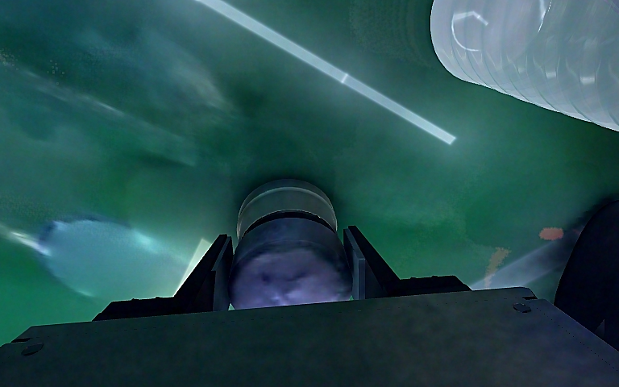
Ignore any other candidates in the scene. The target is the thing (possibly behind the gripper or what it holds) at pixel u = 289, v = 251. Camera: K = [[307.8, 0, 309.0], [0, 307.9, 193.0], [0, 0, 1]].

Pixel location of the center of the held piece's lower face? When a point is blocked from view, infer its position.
(290, 264)

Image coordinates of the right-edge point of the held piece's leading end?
(346, 260)

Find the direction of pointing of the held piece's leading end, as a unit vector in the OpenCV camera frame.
[-0.08, -0.49, 0.87]

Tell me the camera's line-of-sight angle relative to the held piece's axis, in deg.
42.2°

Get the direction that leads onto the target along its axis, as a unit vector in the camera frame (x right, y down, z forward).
[-0.11, -0.50, 0.86]

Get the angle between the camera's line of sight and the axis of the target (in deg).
40.6°

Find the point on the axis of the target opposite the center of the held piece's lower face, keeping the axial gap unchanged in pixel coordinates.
(290, 261)

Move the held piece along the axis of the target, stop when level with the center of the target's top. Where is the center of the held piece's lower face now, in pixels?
(289, 254)

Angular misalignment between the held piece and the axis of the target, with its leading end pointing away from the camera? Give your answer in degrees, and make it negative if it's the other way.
1.0

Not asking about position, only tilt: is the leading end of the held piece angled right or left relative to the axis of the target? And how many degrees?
Right, 1.7°

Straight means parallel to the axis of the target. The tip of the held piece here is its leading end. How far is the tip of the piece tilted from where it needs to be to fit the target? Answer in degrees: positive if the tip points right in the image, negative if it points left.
+1.7°

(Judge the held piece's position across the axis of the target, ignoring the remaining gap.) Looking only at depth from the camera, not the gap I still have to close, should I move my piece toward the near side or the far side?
Toward the near side.

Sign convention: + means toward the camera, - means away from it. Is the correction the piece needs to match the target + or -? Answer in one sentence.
The correction is +.
